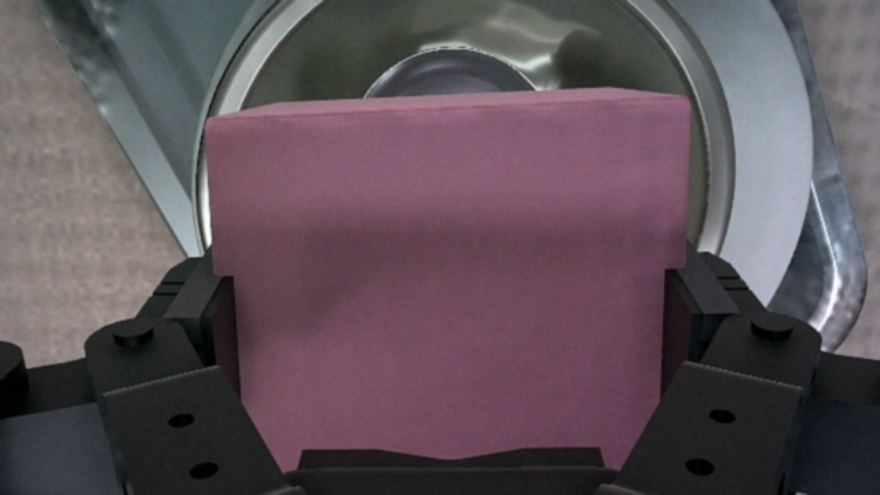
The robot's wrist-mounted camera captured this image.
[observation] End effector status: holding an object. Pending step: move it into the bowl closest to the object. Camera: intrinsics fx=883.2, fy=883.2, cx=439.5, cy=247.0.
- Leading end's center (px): (445, 261)
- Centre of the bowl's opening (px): (472, 206)
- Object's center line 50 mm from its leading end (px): (448, 329)
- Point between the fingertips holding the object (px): (449, 279)
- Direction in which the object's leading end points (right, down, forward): [0.00, -0.20, 0.98]
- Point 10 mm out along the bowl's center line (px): (477, 220)

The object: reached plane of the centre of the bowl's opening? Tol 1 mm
No
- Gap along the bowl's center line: 35.1 mm
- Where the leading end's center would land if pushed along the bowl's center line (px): (432, 207)
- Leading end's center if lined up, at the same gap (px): (491, 260)
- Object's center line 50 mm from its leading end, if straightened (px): (474, 381)

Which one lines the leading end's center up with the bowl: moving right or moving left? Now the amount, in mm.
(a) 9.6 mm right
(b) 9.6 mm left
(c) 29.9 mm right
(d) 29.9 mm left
a

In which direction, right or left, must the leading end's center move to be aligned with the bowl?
Right

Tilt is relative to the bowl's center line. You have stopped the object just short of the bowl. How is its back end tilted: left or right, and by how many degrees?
Left, 1.6°

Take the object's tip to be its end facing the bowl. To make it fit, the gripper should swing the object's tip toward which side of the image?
Left

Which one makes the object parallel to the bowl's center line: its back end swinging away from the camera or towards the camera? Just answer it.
Away

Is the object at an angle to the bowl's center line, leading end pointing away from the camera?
Yes

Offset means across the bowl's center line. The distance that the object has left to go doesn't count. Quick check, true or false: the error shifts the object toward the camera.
True

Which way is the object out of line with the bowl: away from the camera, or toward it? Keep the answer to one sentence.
It is out of line toward the camera.
